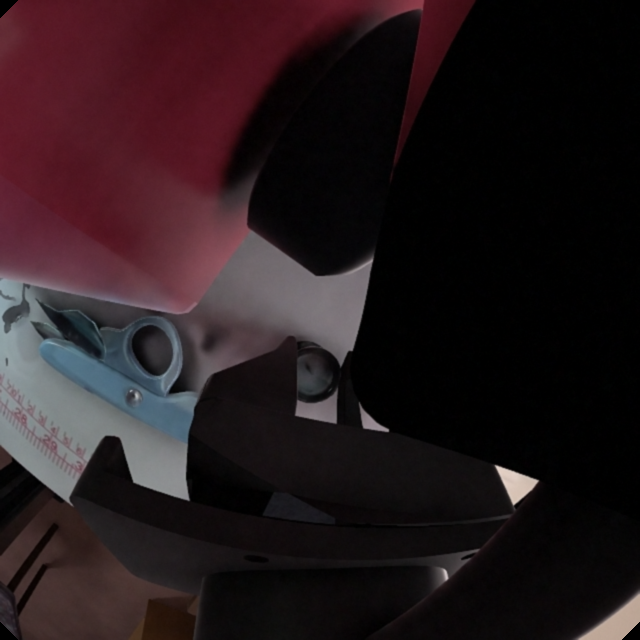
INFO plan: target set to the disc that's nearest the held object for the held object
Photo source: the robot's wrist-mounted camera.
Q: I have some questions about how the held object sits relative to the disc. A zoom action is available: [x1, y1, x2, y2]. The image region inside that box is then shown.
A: [250, 320, 350, 420]
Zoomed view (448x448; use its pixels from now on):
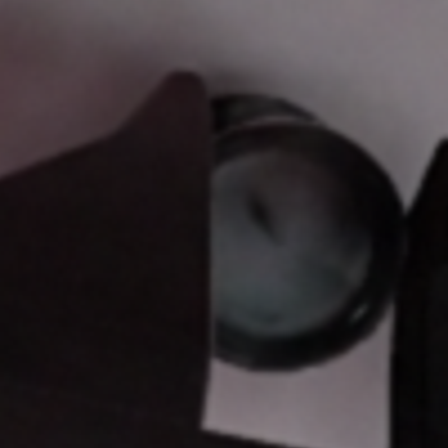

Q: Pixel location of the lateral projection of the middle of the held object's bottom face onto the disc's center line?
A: (282, 244)

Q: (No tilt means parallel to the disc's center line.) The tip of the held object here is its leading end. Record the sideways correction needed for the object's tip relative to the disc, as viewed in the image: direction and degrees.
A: Left, 7°

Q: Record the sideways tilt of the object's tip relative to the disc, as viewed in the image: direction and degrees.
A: Right, 7°

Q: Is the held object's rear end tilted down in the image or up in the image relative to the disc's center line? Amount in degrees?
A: down, 2 degrees

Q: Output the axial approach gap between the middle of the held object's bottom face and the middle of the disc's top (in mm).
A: 16 mm

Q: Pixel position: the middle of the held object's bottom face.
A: (279, 245)

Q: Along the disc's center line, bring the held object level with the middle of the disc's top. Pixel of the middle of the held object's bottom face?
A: (245, 223)

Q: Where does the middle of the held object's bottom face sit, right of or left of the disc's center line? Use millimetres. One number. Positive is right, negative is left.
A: 0

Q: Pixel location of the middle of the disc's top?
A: (247, 223)

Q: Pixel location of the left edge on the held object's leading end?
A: (151, 246)

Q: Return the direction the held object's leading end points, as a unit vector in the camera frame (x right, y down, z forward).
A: [-0.16, -0.01, 0.99]
